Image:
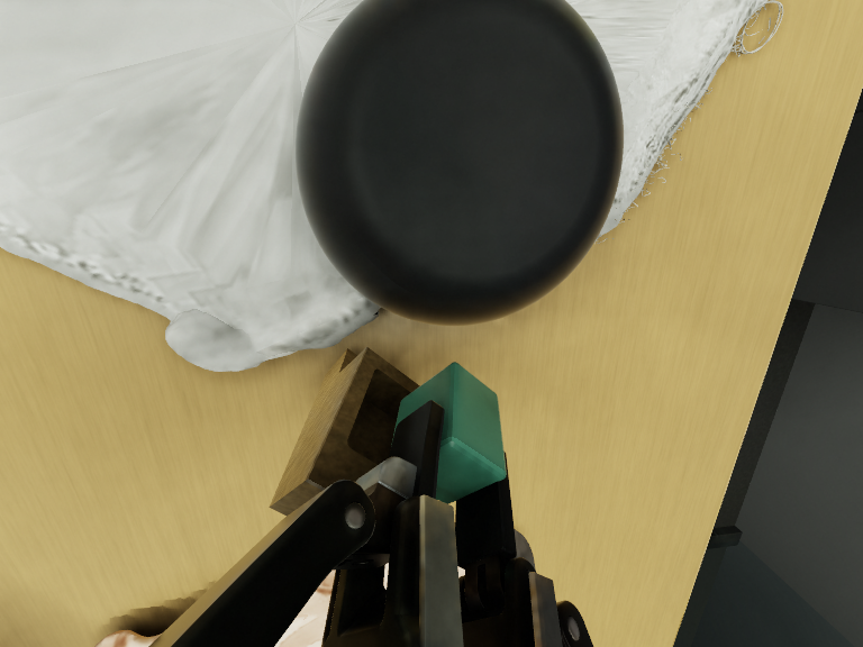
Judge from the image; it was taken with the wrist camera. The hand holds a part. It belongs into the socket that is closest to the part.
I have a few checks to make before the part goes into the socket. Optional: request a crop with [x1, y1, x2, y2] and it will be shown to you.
[190, 287, 550, 647]
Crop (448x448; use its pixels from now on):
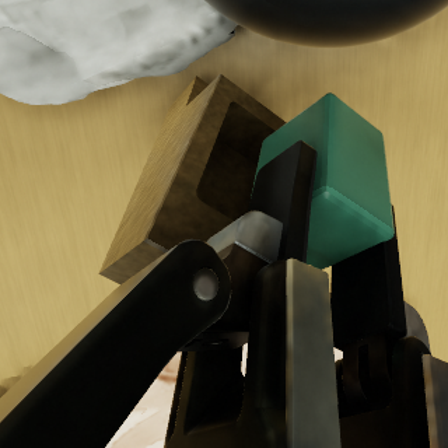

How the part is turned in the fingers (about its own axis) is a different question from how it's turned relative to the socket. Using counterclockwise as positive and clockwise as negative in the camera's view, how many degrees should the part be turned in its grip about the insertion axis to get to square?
-1.8°

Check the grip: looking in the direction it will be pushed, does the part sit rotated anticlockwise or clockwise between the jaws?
It sits rotated anticlockwise between the jaws.

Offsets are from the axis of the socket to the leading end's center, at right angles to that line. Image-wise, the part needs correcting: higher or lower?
Higher

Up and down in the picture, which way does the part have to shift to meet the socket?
Up

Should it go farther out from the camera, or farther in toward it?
Farther in toward the camera, 2 mm.

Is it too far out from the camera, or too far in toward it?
Too far out from the camera, 2 mm.

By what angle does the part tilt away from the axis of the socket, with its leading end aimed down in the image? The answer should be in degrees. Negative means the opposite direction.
-0.8

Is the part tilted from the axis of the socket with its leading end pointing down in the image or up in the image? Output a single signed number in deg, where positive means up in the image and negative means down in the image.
0.8

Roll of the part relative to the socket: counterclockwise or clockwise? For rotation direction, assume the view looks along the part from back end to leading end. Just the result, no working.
counterclockwise

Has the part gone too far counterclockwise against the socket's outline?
Yes
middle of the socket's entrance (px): (251, 165)
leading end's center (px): (282, 203)
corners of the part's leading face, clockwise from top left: (261, 139), (314, 175), (306, 278), (239, 240)
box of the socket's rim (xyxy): [193, 99, 293, 247]
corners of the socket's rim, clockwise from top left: (231, 99), (293, 144), (276, 247), (193, 196)
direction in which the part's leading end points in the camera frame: [-0.68, 0.57, 0.46]
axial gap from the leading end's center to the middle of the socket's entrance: 2 mm
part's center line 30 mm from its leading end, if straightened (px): (342, 165)
